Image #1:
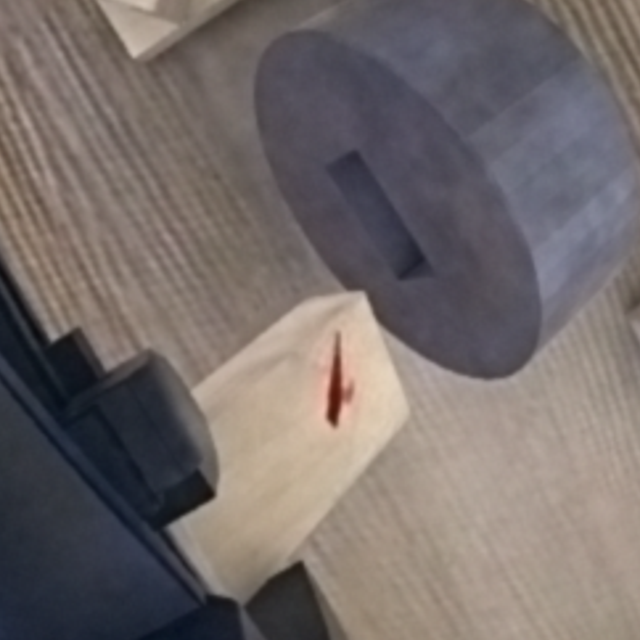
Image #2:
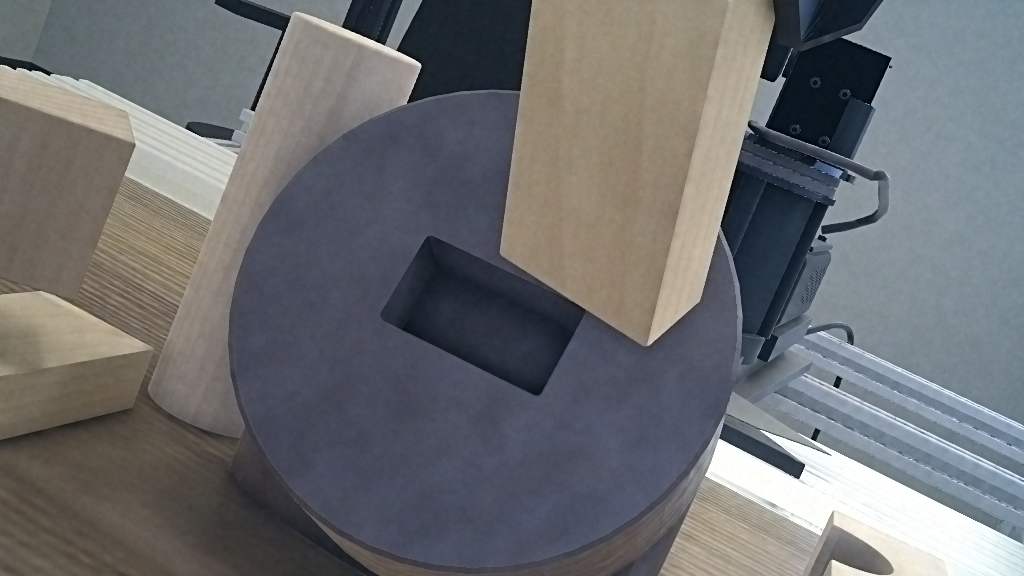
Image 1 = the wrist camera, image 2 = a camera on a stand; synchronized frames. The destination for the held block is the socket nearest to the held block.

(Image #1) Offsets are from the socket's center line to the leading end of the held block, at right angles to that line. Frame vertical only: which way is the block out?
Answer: Toward the bottom
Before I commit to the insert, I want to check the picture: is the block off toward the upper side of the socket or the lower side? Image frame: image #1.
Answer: It's off toward the lower side in the picture.
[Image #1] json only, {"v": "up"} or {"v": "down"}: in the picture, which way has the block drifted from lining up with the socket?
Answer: {"v": "down"}
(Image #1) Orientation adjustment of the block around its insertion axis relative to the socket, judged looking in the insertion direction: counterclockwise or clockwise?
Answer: counterclockwise
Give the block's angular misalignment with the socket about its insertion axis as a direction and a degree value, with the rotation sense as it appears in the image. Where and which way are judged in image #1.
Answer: clockwise 12 deg
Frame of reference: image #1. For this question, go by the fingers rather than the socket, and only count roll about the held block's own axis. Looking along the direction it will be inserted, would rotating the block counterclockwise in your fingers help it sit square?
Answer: Yes
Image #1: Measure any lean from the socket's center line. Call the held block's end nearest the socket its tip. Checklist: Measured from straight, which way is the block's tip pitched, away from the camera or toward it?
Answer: The tip is pitched 27° away from the camera.
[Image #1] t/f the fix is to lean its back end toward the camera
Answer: false
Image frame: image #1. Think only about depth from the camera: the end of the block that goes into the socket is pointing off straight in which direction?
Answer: Away from the camera
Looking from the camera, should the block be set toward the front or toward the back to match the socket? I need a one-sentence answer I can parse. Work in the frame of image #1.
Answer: It should be set toward the back.
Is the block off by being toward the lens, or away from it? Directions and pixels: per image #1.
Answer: Toward the lens, 2.1 mm.
